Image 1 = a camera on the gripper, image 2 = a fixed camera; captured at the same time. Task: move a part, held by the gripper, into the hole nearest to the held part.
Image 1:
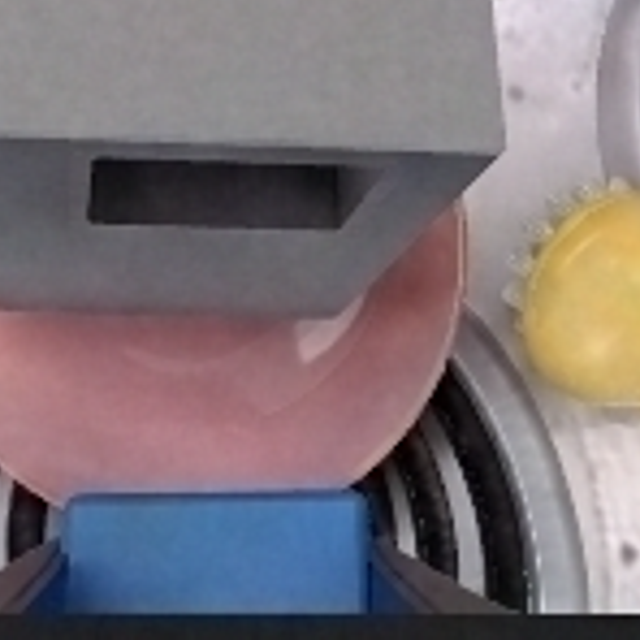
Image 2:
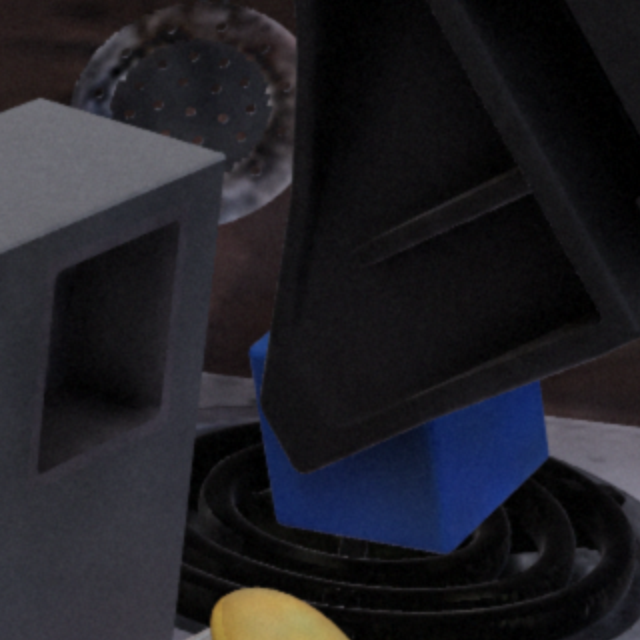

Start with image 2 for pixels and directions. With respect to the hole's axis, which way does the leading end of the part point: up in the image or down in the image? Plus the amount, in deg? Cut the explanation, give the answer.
Down, 8°
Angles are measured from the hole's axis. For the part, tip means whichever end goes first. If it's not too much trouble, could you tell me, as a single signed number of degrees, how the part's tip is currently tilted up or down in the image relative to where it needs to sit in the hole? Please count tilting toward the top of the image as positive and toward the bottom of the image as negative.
-8°
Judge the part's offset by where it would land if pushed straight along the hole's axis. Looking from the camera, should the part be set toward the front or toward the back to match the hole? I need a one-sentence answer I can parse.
It should be set toward the back.
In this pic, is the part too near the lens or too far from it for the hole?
Too near
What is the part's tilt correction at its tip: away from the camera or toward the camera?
The tip needs 5° toward the camera.
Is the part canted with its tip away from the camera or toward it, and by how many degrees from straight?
Tip away from the camera, 5°
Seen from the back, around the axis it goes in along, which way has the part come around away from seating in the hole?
Counterclockwise
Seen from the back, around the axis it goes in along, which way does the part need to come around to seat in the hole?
Clockwise
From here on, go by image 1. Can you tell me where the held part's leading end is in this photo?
[228, 522]
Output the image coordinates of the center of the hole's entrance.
[226, 197]
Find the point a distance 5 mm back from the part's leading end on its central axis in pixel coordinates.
[227, 575]
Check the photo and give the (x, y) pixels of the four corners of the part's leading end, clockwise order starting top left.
[62, 490], [366, 486], [373, 550], [111, 553]
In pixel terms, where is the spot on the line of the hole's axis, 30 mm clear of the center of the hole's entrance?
[225, 472]
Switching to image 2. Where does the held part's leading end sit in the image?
[313, 390]
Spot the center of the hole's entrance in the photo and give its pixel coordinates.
[109, 346]
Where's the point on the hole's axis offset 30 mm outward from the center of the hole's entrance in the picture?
[281, 403]
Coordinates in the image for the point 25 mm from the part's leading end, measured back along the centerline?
[463, 413]
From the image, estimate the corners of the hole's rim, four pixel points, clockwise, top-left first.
[55, 272], [180, 218], [159, 415], [36, 476]
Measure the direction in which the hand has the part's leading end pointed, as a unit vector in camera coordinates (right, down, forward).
[-0.82, -0.13, 0.55]
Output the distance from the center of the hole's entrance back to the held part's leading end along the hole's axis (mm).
35 mm
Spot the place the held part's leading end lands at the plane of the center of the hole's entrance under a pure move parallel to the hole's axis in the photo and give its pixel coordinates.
[111, 323]
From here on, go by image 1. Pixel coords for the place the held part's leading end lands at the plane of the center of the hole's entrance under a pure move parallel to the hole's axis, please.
[229, 190]
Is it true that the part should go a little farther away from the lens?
Yes
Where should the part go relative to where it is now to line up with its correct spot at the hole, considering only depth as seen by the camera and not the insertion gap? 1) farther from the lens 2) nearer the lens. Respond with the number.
1
